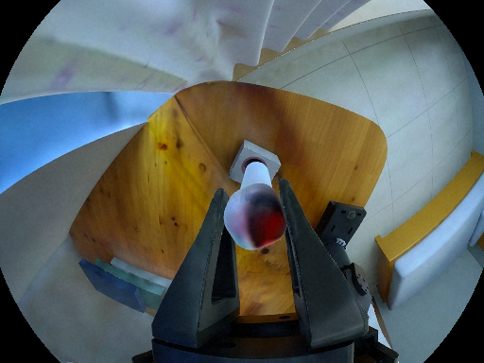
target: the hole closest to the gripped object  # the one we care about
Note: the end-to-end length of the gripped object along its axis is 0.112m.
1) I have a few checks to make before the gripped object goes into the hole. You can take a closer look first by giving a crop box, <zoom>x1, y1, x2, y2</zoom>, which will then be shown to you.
<zoom>200, 120, 320, 240</zoom>
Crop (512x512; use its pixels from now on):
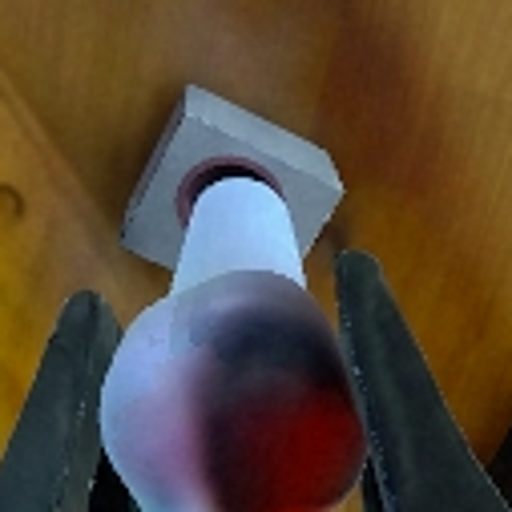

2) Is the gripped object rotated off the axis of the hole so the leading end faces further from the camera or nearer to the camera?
Further

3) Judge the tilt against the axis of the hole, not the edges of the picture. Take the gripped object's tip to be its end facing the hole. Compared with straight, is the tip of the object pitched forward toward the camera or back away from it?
The tip is pitched back away from the camera.

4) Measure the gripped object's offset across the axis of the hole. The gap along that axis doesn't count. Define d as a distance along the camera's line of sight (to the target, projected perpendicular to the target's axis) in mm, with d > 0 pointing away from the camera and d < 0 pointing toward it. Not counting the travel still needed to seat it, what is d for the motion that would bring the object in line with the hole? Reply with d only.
5.0

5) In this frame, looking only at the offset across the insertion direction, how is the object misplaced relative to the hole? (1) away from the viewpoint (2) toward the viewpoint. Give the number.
2
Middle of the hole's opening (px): (230, 206)
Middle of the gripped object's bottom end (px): (241, 224)
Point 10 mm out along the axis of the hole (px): (231, 220)
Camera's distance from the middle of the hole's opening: 21.1 cm
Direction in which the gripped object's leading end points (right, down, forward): [0.08, -0.29, 0.96]

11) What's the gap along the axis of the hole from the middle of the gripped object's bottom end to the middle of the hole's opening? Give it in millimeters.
Unclear from this far: roughly 19 to 41 mm. A closer look would help.
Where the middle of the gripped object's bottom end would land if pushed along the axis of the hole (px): (237, 188)
